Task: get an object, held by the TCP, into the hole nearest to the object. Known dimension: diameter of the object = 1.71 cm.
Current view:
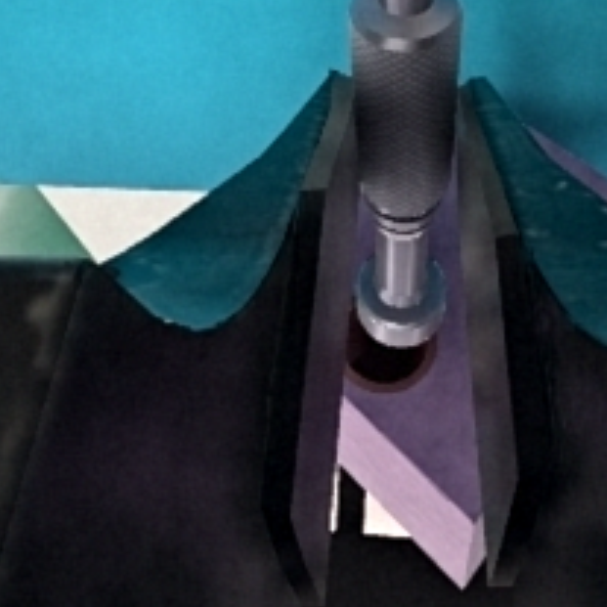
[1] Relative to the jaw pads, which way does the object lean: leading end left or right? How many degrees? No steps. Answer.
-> 0 degrees
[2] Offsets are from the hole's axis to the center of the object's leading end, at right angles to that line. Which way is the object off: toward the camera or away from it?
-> Away from the camera, 2.0 mm.
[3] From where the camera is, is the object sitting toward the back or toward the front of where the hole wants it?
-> back
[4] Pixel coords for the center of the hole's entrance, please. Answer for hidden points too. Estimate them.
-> [384, 338]
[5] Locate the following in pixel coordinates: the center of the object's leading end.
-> [400, 305]
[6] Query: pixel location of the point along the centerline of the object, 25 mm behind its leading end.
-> [401, 235]
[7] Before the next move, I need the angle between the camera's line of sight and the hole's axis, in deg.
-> 26
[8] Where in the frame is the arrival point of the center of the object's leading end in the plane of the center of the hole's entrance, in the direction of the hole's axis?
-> [400, 328]
